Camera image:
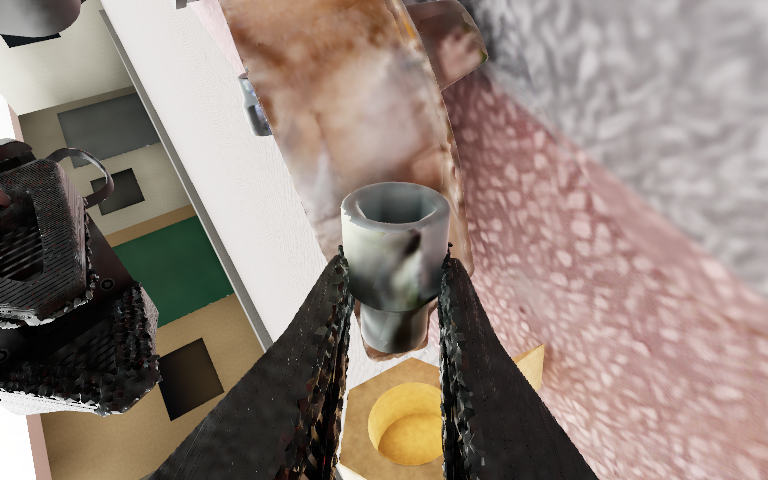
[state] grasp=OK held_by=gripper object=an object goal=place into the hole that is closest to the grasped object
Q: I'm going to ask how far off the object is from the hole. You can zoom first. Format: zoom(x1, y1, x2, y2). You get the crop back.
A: zoom(230, 100, 600, 470)
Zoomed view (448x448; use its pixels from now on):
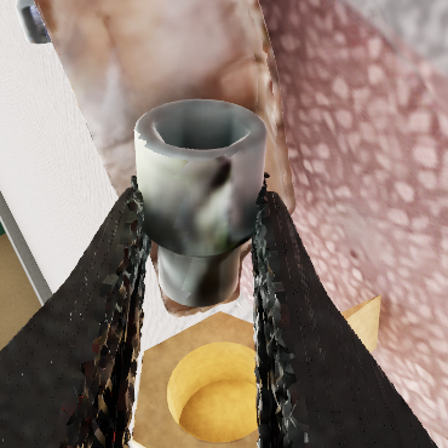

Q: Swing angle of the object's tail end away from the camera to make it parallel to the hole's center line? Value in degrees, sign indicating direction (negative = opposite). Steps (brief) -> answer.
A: If it were straight, the object would be seen about 44° from end-on
It's seen about 46° from end-on
Its tail end leans 46 - 44 = 2° further from the camera, so its leading end points nearer to the camera
Final answer: -2

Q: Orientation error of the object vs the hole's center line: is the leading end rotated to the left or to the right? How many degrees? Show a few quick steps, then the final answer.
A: Leading end at (198, 279)
30 mm back along its center line: (200, 177)
If it were straight, that would be at (178, 182)
The difference has a component of 22.2 px to the right
At about 4.63 px/mm, that's 22.2 / 4.63 = 4.8 mm
Its tail end leans asin(4.8 / 30) = 9° that way, so its leading end points to the left
Final answer: left, 9 deg

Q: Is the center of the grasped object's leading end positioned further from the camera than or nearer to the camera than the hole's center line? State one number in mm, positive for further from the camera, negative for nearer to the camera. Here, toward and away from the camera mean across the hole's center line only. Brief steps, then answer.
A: Leading end at (198, 279), hole at (220, 387)
Gap along the axis ≈ 42.5 mm
Pushed straight in, it lands at (219, 380)
Its miss has a component of 7.2 px further from the camera
Scale that way ≈ 3.11 px/mm
Offset = 7.2 / 3.11 = 2.3 mm
Final answer: 2.3

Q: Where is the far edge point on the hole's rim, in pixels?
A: (211, 343)

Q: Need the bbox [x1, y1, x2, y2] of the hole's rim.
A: [166, 341, 275, 442]

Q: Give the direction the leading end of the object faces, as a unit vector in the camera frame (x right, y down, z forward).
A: [0.00, 0.85, 0.53]

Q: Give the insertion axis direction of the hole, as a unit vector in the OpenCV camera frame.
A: [0.16, 0.82, 0.56]

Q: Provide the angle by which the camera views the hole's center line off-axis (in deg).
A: 33 deg

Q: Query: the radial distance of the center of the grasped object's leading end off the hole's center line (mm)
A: 2.3 mm
